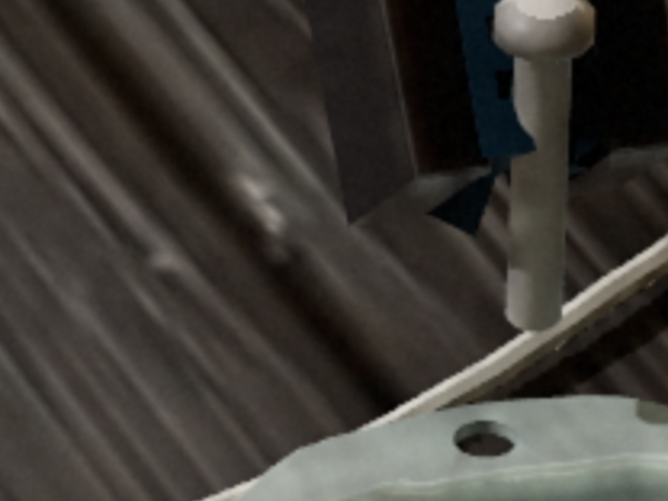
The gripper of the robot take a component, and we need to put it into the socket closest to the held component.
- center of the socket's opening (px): [485, 438]
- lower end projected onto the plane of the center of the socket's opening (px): [531, 412]
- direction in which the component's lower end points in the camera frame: [0.00, 0.81, 0.58]
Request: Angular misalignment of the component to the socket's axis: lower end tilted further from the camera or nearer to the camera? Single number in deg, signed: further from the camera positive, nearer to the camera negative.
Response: 0
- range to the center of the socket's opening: 52.9 cm
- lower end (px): [533, 321]
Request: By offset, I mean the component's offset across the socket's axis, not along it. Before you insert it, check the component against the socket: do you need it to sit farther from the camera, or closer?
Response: Closer
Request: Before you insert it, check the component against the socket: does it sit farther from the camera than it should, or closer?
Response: Farther
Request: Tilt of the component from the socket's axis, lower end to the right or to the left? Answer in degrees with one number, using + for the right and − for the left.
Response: -1
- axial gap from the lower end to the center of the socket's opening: 8.2 mm
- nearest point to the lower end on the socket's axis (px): [487, 347]
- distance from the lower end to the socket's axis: 4.8 mm
